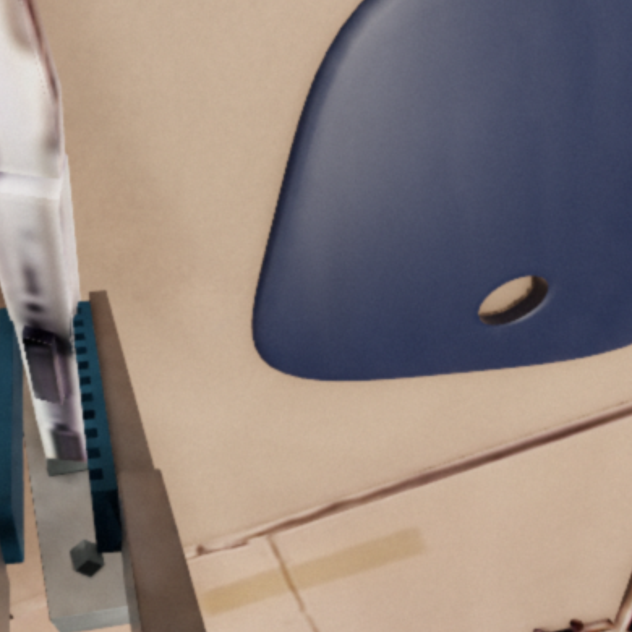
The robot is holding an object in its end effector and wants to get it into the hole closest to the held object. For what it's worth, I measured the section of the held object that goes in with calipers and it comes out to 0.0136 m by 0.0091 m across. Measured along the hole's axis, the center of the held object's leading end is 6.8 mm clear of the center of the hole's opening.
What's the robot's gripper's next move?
Roll the object 17° counterclockwise, as seen from its tail end. Then slide it straight in.
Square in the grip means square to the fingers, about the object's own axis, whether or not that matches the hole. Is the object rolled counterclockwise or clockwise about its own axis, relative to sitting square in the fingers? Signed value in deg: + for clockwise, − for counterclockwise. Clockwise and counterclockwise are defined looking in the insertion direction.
13
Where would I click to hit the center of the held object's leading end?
(69,448)
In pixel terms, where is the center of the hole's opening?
(68,456)
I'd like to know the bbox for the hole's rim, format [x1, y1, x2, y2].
[42, 436, 95, 477]
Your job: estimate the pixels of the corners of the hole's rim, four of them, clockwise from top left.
(42,444), (89,436), (95,468), (48,477)
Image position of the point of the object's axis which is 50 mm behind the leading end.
(58,381)
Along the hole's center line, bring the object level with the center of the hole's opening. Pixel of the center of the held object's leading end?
(70,455)
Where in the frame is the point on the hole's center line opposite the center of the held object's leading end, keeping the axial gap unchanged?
(67,449)
